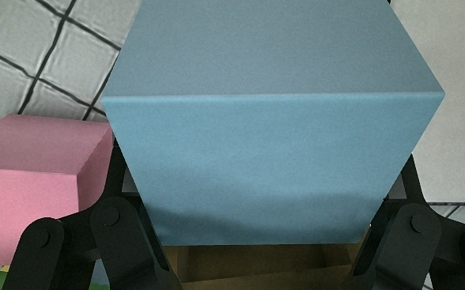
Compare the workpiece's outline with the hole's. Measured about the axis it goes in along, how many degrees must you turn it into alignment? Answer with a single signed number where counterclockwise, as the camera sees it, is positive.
+6 degrees

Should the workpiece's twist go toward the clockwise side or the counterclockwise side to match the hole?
counterclockwise

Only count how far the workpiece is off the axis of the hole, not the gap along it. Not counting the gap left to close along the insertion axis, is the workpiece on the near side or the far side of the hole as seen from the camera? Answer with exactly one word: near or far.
near

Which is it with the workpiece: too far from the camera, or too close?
Too close to the camera, 3.5 mm.
